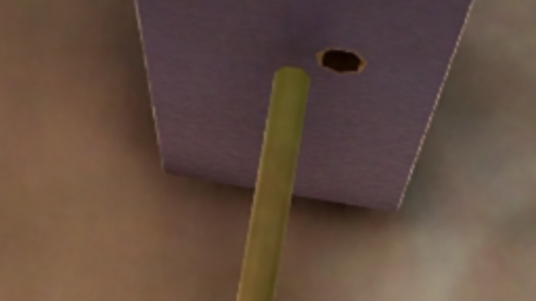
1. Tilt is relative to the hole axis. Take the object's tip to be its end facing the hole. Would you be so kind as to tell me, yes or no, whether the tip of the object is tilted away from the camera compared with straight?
Yes

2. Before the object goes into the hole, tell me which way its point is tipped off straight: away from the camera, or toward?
Away

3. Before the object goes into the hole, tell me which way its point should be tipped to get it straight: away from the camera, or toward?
Toward

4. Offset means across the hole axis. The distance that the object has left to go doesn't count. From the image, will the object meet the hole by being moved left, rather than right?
No
